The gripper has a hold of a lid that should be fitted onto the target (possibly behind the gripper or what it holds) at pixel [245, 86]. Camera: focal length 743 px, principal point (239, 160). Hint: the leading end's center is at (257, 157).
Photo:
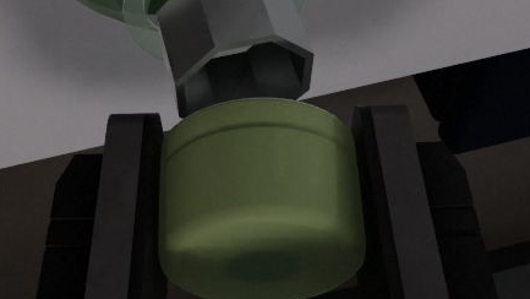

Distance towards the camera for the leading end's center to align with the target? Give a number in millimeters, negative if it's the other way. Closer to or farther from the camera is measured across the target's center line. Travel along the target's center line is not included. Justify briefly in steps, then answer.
Leading end at (257, 157), target at (245, 86)
Gap along the axis ≈ 13.4 mm
Pushed straight on, it lands at (235, 87)
Its miss has a component of 1.8 px closer to the camera
Scale that way ≈ 3.69 px/mm
Offset = 1.8 / 3.69 = 0.5 mm
Answer: -0.5
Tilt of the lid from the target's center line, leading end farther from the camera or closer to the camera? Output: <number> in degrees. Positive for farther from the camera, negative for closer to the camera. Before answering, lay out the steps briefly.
If it were straight, the lid would be seen about 60° from end-on
It's seen about 57° from end-on
Its tail end leans 60 - 57 = 3° closer to the camera, so its leading end points farther from the camera
Answer: 3
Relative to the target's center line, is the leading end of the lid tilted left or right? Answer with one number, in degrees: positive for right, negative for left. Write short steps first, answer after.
Leading end at (257, 157)
10 mm back along its center line: (260, 216)
If it were straight, that would be at (276, 215)
The difference has a component of 15.2 px left
At about 7.0 px/mm, that's 15.2 / 7.0 = 2.2 mm
Its tail end leans asin(2.2 / 10) = 13° that way, so its leading end points right
Answer: 13
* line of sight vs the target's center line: 54°
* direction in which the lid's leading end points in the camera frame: [-0.03, -0.84, 0.55]
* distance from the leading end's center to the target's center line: 1.6 mm
